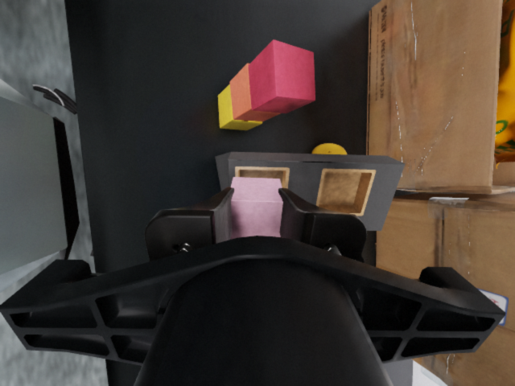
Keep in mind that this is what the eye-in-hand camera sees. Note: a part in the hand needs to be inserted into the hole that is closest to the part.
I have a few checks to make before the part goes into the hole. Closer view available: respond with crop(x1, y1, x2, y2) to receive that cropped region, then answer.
crop(210, 140, 320, 250)
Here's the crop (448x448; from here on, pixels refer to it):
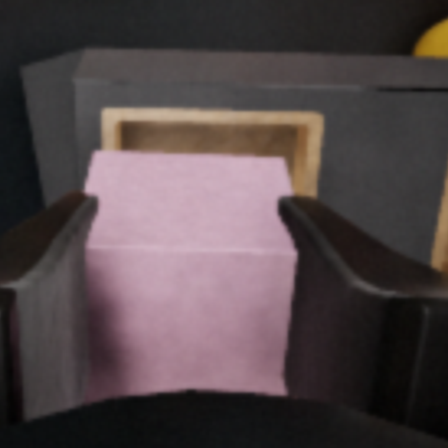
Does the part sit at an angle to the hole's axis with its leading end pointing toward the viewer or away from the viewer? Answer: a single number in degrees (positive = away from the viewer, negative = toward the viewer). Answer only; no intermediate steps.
-4
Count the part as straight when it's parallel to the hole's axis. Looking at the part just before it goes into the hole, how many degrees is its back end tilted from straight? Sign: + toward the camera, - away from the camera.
-4°
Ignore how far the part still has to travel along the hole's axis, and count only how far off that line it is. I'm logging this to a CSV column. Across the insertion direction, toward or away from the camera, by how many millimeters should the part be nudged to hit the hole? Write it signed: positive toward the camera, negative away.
-2
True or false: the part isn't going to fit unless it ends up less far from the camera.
False
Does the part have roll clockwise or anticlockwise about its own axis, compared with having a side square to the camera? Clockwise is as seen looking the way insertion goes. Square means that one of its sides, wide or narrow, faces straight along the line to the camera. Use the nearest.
clockwise
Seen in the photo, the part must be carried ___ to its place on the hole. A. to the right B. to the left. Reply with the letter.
A
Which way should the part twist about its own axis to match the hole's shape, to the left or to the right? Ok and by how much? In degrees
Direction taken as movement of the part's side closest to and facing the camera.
1° left
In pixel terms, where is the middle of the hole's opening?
(208, 211)
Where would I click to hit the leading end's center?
(185, 234)
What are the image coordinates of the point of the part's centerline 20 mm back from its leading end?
(185, 295)
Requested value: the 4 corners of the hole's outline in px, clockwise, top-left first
(113, 120), (309, 125), (294, 293), (116, 289)
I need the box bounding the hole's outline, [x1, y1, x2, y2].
[113, 120, 309, 293]
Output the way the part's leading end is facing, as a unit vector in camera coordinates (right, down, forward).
[-0.01, -0.50, 0.87]
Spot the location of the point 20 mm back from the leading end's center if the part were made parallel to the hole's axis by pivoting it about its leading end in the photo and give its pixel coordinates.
(184, 288)
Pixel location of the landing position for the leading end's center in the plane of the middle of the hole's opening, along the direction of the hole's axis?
(185, 204)
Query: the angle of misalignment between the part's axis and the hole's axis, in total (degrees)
4
